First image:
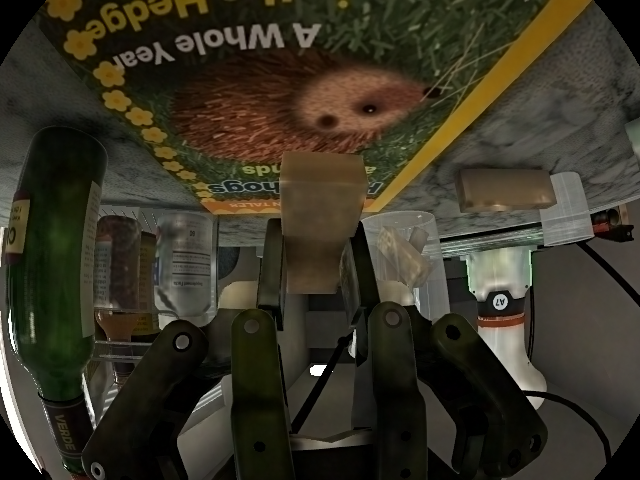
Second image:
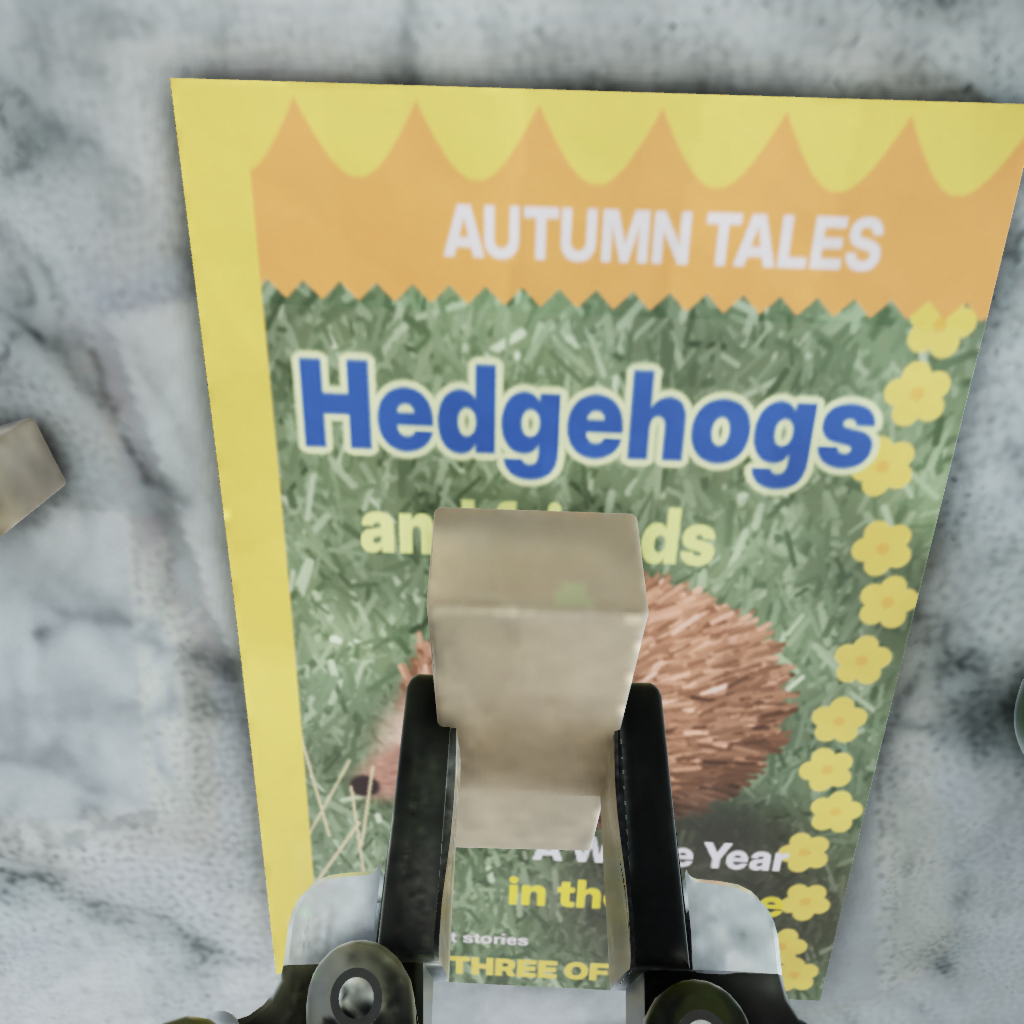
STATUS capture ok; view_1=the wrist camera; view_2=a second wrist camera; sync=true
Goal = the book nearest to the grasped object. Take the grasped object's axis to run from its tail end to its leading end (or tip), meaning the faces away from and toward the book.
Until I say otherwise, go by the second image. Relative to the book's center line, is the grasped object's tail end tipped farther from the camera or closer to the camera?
Farther

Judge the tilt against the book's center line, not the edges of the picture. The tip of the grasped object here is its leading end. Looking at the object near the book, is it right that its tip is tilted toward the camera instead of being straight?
Yes

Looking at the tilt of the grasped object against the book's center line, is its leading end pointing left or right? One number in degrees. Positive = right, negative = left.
-1

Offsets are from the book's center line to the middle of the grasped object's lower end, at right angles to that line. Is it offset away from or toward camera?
Toward

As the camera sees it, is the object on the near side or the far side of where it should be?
the near side

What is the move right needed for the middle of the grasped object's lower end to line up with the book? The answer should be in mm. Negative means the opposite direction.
+6.5

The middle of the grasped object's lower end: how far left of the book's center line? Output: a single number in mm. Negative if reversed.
+6.5

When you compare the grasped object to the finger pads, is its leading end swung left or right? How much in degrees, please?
0 degrees
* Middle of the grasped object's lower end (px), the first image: (315, 225)
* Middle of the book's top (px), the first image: (298, 145)
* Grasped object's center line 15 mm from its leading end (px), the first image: (316, 255)
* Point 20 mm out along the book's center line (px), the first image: (298, 190)
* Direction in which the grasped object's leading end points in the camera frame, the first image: [-0.04, -0.81, 0.58]
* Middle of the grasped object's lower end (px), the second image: (526, 664)
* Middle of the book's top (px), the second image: (563, 640)
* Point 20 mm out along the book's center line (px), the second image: (566, 701)
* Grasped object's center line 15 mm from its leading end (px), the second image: (526, 754)
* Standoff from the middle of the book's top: 30.0 mm
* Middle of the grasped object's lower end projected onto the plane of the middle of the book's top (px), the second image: (529, 575)
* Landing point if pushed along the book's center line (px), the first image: (313, 161)
